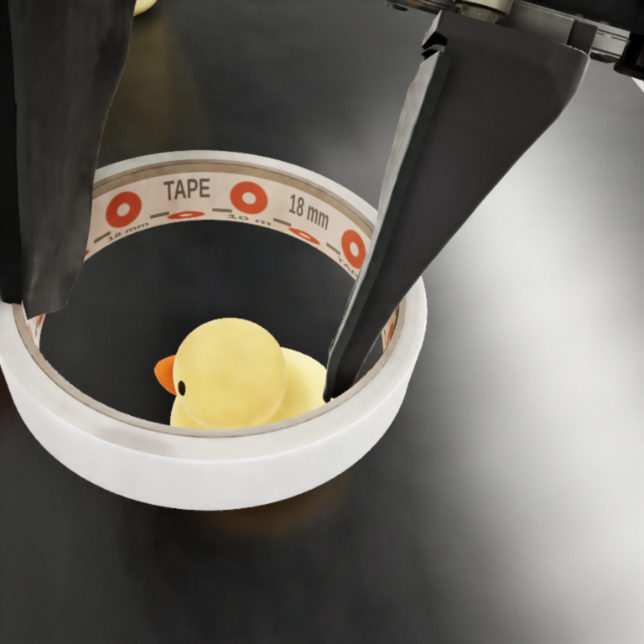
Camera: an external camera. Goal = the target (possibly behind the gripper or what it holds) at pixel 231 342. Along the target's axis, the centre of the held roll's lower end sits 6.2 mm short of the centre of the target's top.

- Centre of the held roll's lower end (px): [216, 330]
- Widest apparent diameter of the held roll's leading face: 403 px
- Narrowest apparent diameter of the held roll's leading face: 305 px
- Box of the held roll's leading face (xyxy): [7, 206, 410, 512]
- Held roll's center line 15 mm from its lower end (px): [217, 283]
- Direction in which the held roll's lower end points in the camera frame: [-0.12, 0.67, 0.73]
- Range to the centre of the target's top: 16.2 cm
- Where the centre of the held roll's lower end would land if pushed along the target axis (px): [217, 346]
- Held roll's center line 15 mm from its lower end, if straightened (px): [215, 286]

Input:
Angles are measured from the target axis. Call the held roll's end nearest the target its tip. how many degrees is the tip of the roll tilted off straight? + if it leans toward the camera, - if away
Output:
+3.6°

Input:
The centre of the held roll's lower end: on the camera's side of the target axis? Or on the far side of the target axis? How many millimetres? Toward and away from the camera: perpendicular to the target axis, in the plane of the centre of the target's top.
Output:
Camera's side, 1 mm

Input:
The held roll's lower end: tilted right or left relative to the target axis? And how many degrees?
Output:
Left, 1.3 degrees
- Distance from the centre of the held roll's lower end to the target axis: 4 mm
